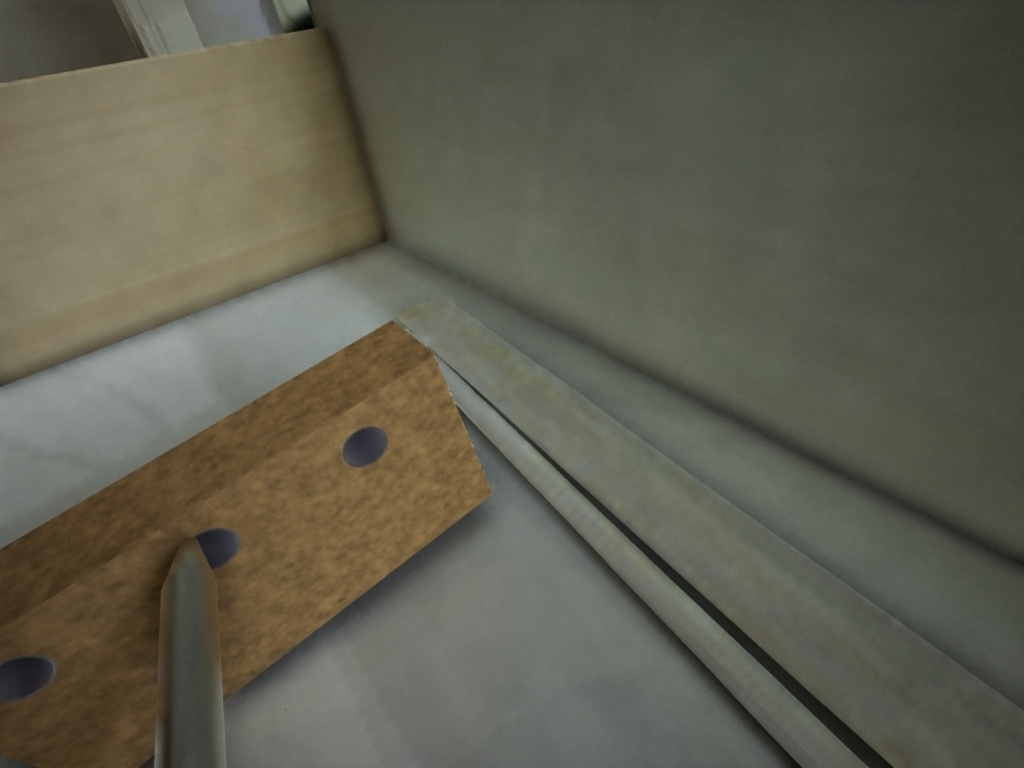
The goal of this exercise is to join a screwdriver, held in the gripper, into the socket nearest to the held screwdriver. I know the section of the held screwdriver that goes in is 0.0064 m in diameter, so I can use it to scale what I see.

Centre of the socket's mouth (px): (211, 550)
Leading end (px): (189, 542)
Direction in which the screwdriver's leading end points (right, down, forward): [-0.44, -0.55, 0.71]
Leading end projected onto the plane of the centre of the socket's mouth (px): (187, 536)
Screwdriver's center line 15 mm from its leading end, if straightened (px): (209, 617)

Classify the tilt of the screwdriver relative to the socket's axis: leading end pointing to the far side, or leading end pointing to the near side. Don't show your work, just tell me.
Near side

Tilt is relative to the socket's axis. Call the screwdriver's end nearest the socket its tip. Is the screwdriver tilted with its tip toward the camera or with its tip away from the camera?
It's tilted 7° with its tip toward the camera.

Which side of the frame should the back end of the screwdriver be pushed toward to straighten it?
Right

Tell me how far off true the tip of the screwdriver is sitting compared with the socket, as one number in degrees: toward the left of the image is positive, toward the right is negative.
-9°

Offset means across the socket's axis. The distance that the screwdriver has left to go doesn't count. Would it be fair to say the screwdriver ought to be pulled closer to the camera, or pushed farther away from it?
pushed

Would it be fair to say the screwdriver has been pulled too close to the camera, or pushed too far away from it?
pulled
